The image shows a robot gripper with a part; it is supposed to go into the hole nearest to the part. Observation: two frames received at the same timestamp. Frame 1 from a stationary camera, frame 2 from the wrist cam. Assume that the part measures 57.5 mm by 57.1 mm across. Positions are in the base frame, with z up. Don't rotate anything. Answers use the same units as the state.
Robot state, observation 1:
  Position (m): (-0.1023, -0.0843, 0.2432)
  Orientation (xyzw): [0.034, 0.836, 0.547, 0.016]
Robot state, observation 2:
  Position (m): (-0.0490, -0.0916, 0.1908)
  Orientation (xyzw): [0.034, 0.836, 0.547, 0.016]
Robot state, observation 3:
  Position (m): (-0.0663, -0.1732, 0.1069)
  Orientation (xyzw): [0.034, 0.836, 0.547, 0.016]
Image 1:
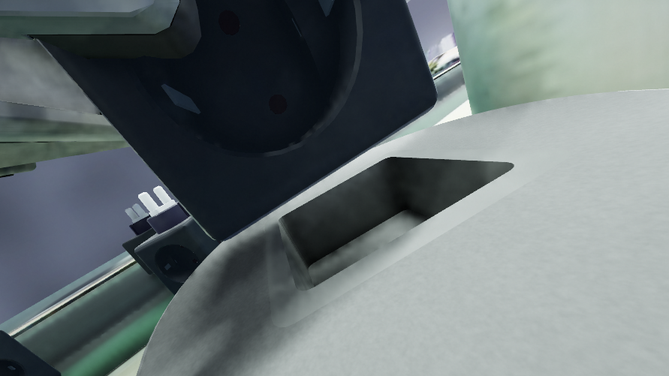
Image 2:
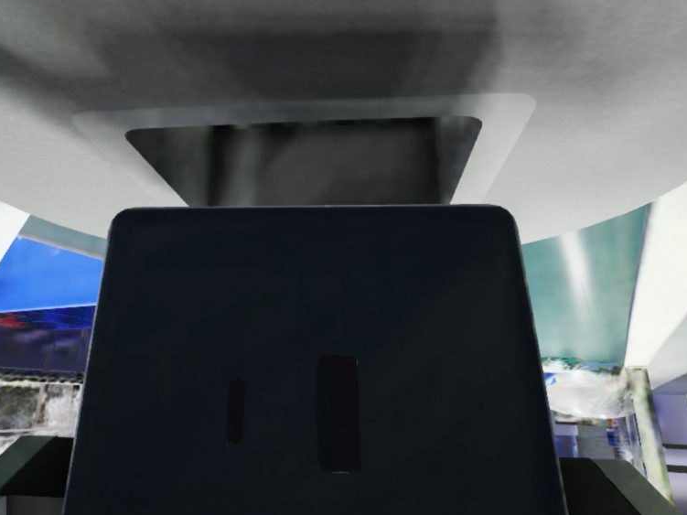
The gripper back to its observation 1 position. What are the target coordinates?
(-0.1023, -0.0843, 0.2432)

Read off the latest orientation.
[0.034, 0.836, 0.547, 0.016]

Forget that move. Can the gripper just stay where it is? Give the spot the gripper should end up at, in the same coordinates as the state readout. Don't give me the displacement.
(-0.0663, -0.1732, 0.1069)
